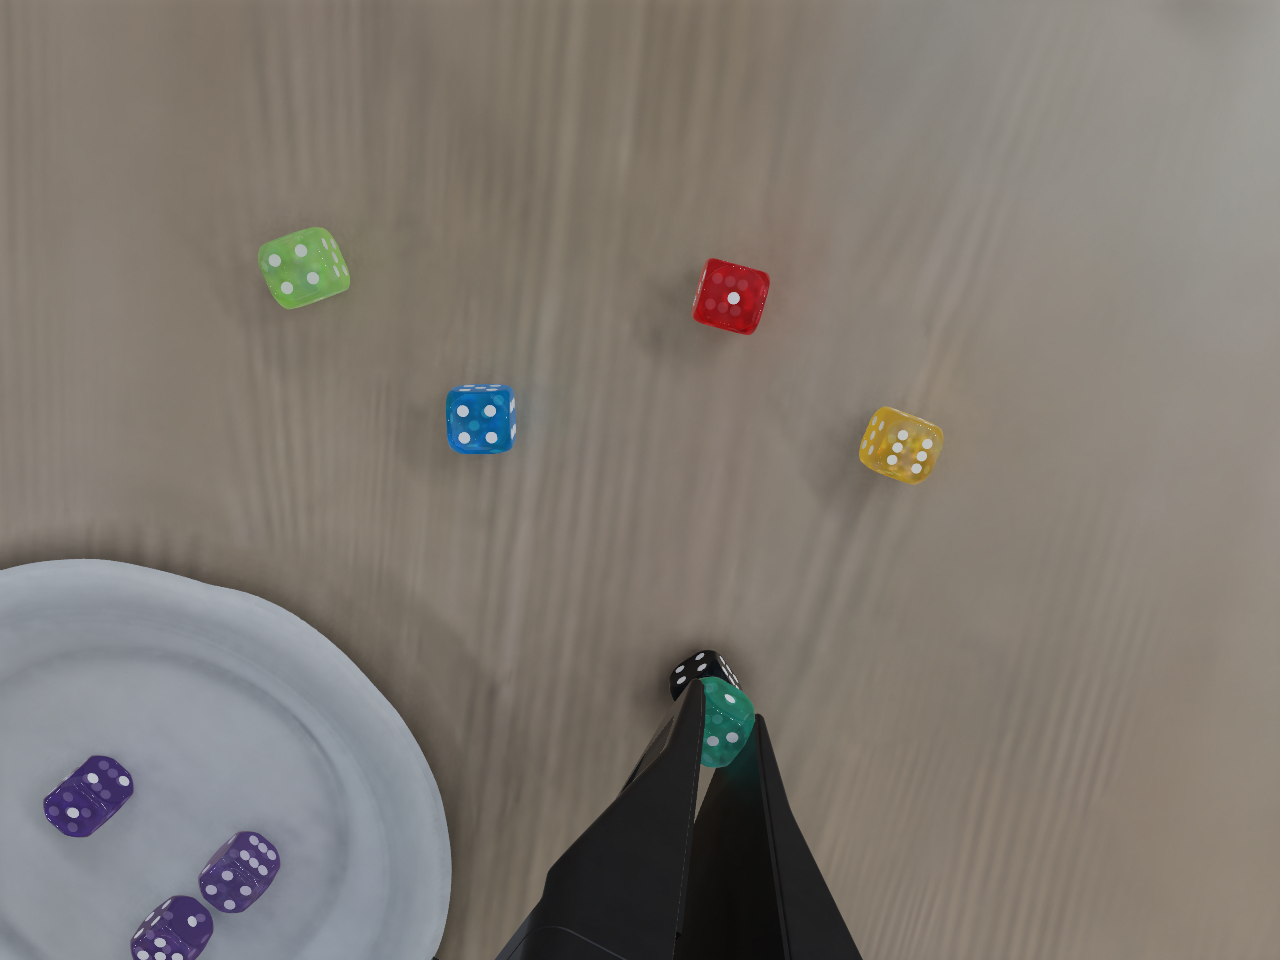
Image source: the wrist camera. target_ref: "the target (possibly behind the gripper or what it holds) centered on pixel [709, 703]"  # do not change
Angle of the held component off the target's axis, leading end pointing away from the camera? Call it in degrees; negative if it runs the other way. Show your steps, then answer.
If it were straight, the held component would be seen about 29° from end-on
It's seen about 33° from end-on
Its tail end leans 33 - 29 = 4° farther from the camera, so its leading end points closer to the camera
Answer: -4
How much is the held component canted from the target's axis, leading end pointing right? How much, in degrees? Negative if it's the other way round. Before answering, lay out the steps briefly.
Leading end at (712, 703)
10 mm back along its center line: (712, 729)
If it were straight, that would be at (717, 726)
The difference has a component of 5.0 px left
At about 4.63 px/mm, that's 5.0 / 4.63 = 1.1 mm
Its tail end leans asin(1.1 / 10) = 6° that way, so its leading end points right
Answer: 6
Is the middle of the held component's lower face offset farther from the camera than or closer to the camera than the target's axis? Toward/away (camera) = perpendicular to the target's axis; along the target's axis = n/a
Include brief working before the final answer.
Leading end at (712, 703), target at (709, 703)
Gap along the axis ≈ 9.4 mm
Pushed straight on, it lands at (709, 684)
Its miss has a component of 19.0 px closer to the camera
Scale that way ≈ 3.83 px/mm
Offset = 19.0 / 3.83 = 5.0 mm
Answer: closer
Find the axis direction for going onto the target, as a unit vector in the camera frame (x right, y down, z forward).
[-0.02, -0.25, 0.97]
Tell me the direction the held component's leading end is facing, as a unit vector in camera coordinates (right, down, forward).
[0.07, -0.34, 0.94]
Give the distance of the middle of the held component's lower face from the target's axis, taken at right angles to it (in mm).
5.0 mm
